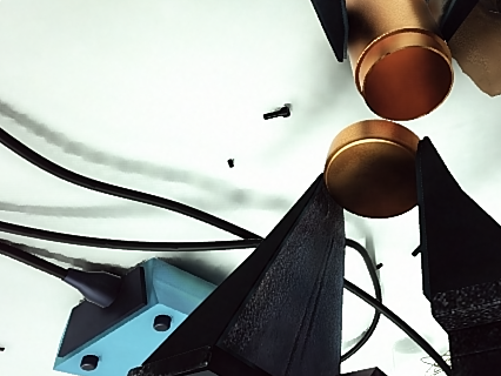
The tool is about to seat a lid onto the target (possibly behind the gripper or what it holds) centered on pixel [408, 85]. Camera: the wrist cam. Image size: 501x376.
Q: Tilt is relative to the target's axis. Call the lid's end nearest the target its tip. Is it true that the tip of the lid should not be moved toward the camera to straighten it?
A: No
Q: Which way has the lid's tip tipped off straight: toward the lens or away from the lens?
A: Away from the lens, by 12°.
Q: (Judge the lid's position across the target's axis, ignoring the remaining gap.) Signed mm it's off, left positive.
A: 17 mm
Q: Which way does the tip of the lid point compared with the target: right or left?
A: Right
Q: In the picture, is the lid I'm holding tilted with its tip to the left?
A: No
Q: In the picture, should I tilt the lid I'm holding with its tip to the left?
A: Yes
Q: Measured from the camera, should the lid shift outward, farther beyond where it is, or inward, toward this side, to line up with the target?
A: Inward
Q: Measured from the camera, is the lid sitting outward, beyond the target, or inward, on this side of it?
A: Outward
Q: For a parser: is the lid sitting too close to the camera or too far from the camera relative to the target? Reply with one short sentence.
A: It is too far from the camera.
